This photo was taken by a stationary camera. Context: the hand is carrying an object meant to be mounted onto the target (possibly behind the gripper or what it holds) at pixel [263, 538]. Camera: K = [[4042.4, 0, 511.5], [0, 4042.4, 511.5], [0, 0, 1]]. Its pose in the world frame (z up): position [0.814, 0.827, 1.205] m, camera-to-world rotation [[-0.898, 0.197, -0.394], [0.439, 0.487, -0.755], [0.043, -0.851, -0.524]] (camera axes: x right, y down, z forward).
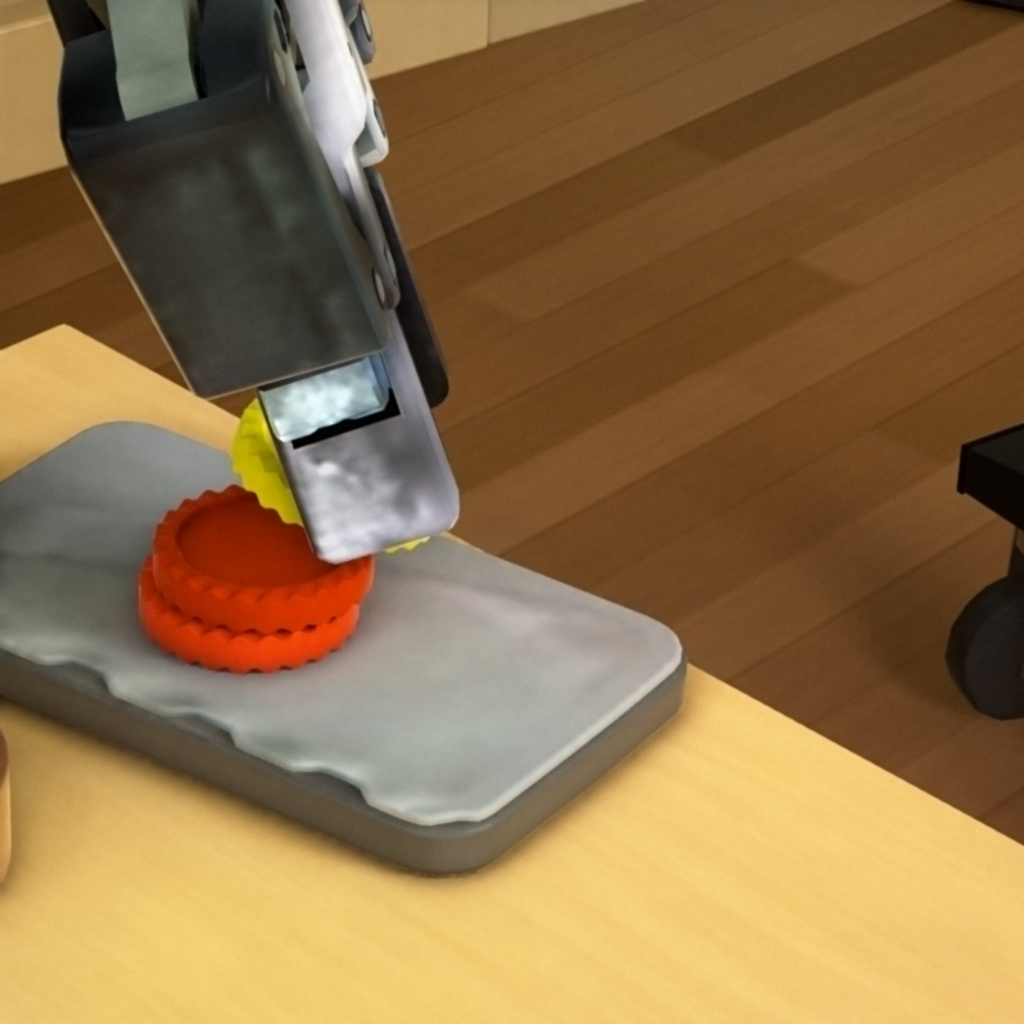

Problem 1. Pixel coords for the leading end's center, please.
(332,486)
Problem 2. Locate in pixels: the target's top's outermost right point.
(375,540)
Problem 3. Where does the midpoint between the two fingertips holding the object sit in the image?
(386,477)
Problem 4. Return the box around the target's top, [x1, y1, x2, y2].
[153, 481, 373, 597]
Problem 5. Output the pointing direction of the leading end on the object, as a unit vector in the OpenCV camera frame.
[-0.37, 0.80, 0.48]
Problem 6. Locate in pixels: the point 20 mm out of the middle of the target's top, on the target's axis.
(265,418)
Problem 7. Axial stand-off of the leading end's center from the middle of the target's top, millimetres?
8.2 mm
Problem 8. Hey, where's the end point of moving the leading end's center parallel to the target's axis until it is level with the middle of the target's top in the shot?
(331,534)
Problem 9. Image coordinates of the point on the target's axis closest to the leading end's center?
(264,489)
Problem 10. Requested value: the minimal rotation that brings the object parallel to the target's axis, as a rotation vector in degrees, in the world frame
[8, 18, 0]
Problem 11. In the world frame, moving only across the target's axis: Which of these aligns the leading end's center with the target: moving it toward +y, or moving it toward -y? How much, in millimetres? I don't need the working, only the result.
-y, 2.8 mm
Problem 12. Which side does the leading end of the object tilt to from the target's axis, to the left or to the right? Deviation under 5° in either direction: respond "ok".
left
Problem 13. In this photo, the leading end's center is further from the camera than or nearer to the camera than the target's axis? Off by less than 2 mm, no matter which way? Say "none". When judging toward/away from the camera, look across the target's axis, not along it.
none
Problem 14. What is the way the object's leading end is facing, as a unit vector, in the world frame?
[0.30, -0.14, -0.94]
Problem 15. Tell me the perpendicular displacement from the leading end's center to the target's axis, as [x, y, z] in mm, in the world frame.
[9.5, -2.8, 0.0]
